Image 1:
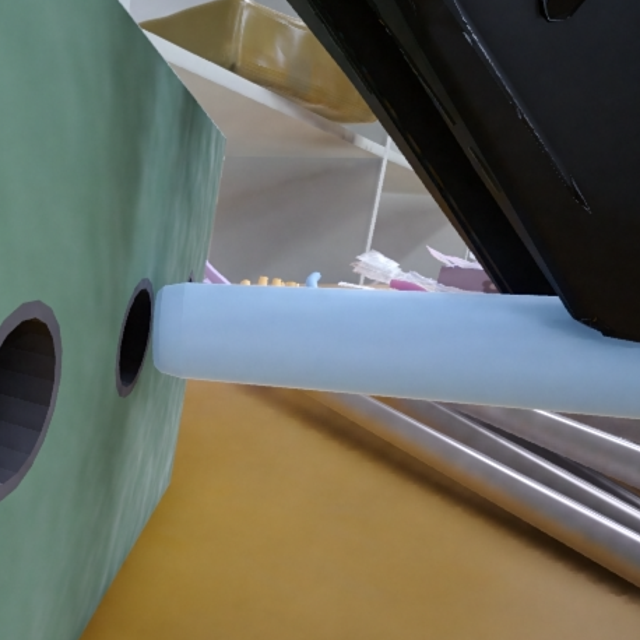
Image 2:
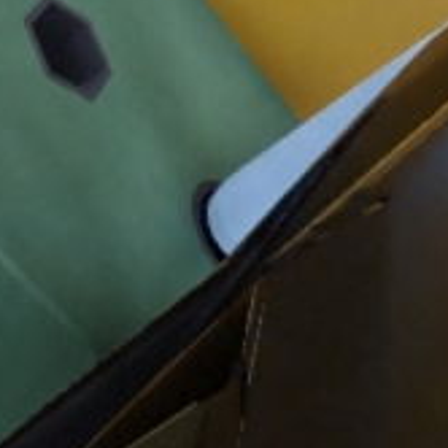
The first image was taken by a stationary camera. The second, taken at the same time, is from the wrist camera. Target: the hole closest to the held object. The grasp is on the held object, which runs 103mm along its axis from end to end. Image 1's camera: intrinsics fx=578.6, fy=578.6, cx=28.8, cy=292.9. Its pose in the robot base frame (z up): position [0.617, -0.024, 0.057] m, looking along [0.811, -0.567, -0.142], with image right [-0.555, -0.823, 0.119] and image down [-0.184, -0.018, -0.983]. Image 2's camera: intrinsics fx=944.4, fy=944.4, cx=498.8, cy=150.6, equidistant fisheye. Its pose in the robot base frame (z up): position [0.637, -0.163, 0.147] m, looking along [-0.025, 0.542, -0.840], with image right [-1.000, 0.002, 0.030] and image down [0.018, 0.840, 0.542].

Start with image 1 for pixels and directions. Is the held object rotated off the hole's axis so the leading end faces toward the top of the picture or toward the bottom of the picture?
Down

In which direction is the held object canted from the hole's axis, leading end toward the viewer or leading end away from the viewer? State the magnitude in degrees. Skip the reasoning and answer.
Toward, 7 degrees

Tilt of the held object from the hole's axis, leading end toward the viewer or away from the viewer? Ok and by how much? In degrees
Toward, 7 degrees

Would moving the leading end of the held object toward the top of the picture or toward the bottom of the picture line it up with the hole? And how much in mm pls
Down, 1.8 mm

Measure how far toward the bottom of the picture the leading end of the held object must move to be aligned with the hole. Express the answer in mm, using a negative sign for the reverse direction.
+1.8

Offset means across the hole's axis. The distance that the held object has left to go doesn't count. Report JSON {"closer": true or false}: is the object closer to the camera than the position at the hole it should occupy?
{"closer": false}
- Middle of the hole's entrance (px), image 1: (136, 337)
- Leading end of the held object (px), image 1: (156, 328)
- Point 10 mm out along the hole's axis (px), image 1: (210, 353)
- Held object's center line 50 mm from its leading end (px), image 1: (617, 357)
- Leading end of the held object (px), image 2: (237, 230)
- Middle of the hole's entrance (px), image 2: (232, 234)
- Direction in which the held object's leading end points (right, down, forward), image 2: [-0.78, 0.47, 0.41]
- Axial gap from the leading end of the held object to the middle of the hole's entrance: 2.4 mm
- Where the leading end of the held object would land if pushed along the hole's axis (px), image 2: (225, 237)
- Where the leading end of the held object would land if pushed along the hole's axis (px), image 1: (139, 325)
